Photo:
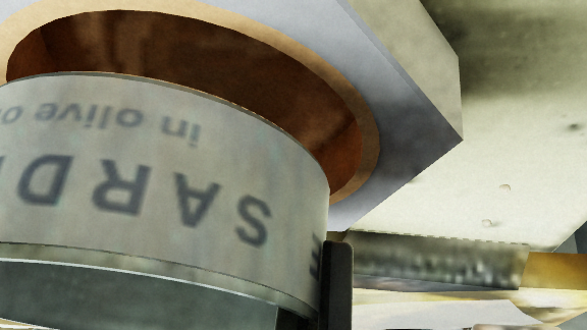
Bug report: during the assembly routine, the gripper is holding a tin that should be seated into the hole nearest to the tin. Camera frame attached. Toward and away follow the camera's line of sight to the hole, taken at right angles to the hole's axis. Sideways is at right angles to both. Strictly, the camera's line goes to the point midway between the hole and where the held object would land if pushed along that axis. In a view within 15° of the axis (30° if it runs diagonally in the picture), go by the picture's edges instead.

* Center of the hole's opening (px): x=195, y=142
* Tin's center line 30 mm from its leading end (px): x=138, y=294
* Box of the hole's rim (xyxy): [6, 11, 361, 213]
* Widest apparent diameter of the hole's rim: 366 px
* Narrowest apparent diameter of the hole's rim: 184 px
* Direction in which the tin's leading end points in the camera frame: [0.07, -0.90, 0.44]
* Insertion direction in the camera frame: [0.08, -0.88, 0.47]
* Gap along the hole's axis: 7.8 mm

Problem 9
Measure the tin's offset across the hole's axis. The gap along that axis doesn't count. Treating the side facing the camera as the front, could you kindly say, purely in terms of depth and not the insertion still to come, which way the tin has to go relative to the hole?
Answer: Toward the front

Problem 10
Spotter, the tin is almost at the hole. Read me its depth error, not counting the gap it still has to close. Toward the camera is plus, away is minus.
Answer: -5.6 mm

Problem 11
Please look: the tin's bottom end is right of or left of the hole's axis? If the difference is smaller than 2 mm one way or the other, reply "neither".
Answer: Left

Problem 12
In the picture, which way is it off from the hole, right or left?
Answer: left

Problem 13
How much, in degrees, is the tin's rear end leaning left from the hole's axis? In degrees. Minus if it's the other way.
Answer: -1

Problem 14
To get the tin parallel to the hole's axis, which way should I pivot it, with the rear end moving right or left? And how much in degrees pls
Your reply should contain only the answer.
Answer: Left, 1 degree

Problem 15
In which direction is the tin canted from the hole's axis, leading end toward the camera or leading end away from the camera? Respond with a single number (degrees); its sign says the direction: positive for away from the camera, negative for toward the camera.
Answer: -2

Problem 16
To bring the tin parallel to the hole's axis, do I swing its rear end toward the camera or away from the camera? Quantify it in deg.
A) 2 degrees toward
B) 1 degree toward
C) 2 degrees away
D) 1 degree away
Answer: A
